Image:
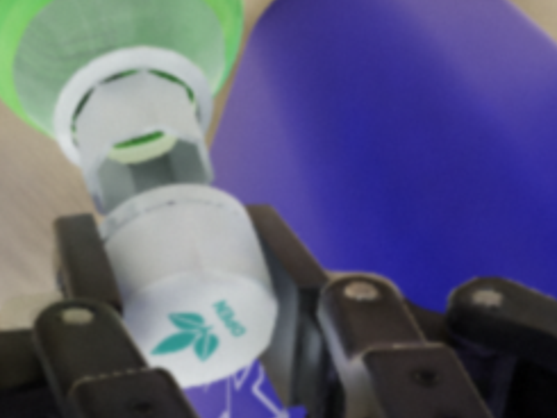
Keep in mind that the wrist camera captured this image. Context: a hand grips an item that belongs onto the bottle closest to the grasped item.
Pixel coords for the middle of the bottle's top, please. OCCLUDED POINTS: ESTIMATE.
(150, 178)

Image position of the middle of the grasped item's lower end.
(170, 246)

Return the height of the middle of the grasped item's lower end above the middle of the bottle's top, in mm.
12.1

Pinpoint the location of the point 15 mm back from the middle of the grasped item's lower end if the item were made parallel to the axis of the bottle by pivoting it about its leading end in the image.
(185, 309)

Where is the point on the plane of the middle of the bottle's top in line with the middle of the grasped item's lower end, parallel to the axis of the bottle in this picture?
(159, 201)

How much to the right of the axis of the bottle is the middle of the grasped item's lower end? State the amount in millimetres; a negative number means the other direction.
+0.5

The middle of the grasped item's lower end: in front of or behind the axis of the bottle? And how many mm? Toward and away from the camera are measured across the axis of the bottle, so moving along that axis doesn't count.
6.1 mm behind

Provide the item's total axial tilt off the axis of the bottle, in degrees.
0.4
